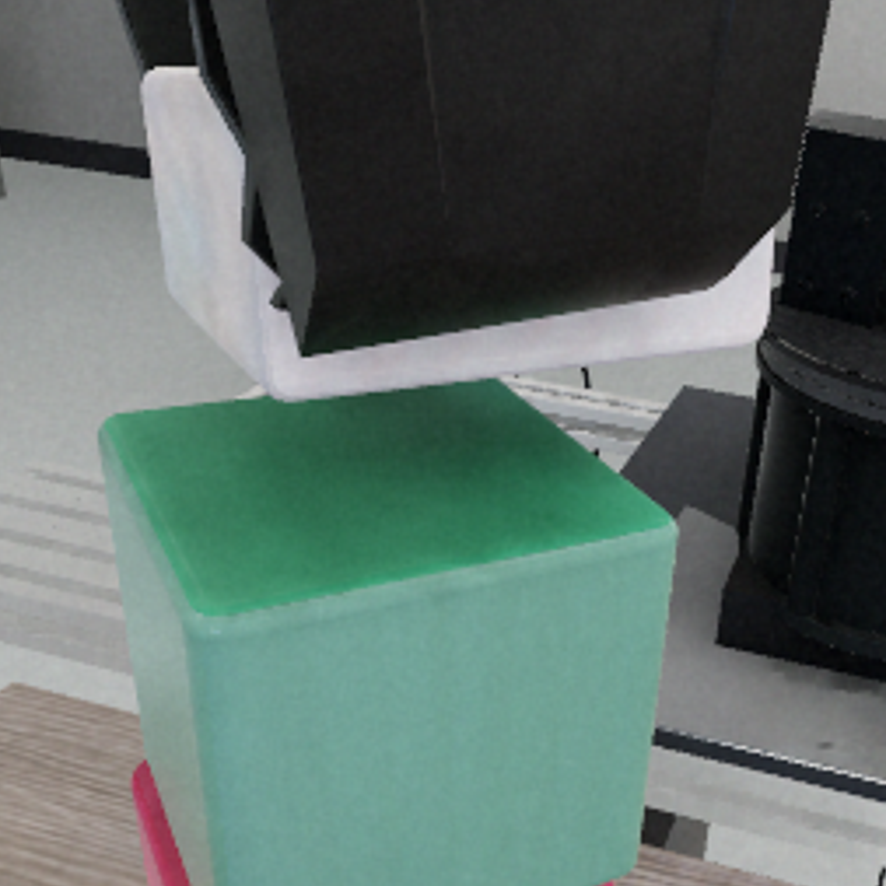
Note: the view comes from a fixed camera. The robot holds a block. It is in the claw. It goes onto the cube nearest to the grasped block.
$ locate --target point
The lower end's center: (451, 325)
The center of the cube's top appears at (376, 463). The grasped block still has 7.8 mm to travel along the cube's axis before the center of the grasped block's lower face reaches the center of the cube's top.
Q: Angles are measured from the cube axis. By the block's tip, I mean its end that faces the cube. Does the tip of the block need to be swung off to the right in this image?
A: No.
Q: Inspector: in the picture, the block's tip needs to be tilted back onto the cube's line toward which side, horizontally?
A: Left
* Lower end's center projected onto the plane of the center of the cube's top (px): (450, 435)
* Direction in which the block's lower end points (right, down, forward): [-0.02, 0.92, 0.39]
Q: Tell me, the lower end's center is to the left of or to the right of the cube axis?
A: Right
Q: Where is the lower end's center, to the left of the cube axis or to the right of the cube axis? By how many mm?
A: Right, 5 mm
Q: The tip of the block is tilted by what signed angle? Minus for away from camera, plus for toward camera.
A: +6°
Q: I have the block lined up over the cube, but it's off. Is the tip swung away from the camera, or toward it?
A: Toward the camera.
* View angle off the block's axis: 78°
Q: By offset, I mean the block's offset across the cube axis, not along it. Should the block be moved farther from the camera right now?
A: No
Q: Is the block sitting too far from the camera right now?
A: Yes
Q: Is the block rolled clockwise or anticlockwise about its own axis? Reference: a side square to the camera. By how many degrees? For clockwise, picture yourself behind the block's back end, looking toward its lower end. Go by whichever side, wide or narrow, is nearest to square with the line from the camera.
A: Anticlockwise, 21°
